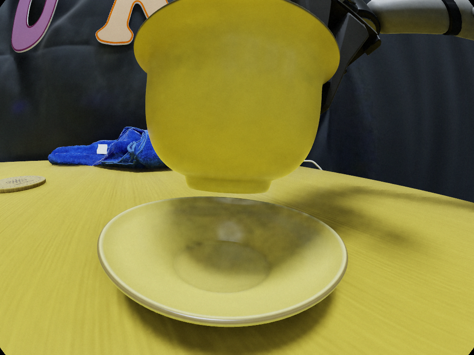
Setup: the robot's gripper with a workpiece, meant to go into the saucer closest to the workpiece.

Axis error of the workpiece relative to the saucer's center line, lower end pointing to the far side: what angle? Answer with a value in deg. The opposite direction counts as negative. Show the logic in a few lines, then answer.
Lower end at (227, 188)
50 mm back along its center line: (236, 75)
If it were straight, that would be at (236, 70)
The difference has a component of 4.3 px to the far side
At about 0.79 px/mm, that's 4.3 / 0.79 = 5.4 mm
Its rear end leans asin(5.4 / 50) = 6° that way, so its lower end points to the near side
Answer: -6
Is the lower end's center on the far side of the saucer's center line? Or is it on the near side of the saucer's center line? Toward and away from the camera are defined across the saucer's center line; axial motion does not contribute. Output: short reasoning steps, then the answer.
Lower end at (227, 188), saucer at (223, 226)
Gap along the axis ≈ 13.9 mm
Pushed straight in, it lands at (225, 220)
Its miss has a component of 6.7 px to the far side
Scale that way ≈ 0.9 px/mm
Offset = 6.7 / 0.9 = 7.4 mm
Answer: far side
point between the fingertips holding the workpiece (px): (309, 109)
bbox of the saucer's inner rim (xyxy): [102, 197, 341, 315]
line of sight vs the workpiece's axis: 84°
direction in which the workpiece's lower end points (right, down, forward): [-0.07, 1.00, 0.04]
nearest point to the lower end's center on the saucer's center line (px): (225, 192)
